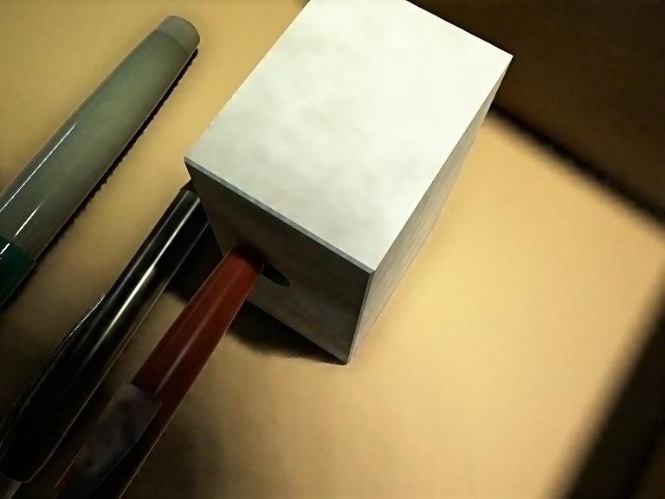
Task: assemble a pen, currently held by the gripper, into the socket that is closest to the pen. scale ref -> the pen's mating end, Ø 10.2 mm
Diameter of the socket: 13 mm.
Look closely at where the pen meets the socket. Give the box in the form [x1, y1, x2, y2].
[130, 150, 350, 370]
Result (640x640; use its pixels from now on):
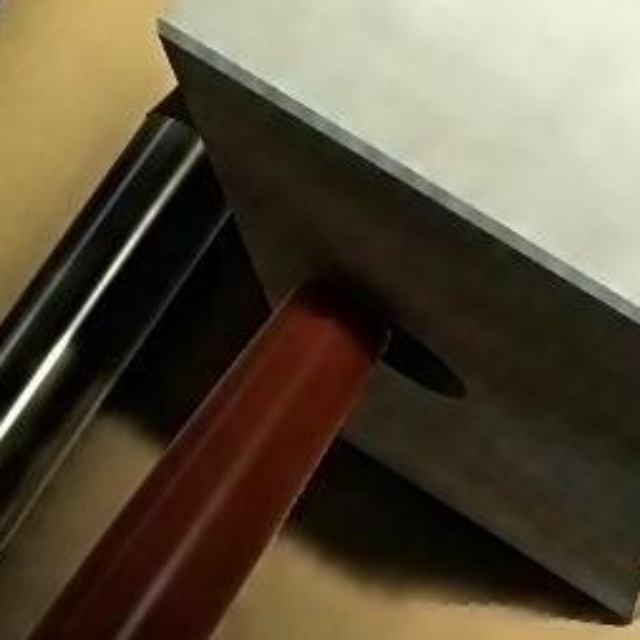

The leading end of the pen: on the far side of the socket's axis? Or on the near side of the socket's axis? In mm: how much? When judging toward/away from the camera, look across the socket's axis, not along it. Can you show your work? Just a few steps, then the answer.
Leading end at [348, 305], socket at [395, 348]
Gap along the axis ≈ 0.8 mm
Pushed straight in, it lands at [354, 297]
Its miss has a component of 18.5 px to the near side
Scale that way ≈ 3.04 px/mm
Offset = 18.5 / 3.04 = 6.1 mm
=> near side, 6.1 mm

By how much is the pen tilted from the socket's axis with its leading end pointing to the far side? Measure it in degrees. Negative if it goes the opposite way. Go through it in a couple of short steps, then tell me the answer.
If it were straight, the pen would be seen about 77° from end-on
It's seen about 73° from end-on
Its back end leans 77 - 73 = 4° to the near side, so its leading end points to the far side
=> 4

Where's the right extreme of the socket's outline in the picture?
[465, 397]

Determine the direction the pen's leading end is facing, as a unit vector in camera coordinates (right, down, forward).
[0.49, -0.79, 0.37]

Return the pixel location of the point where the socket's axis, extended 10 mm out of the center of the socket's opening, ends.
[318, 456]
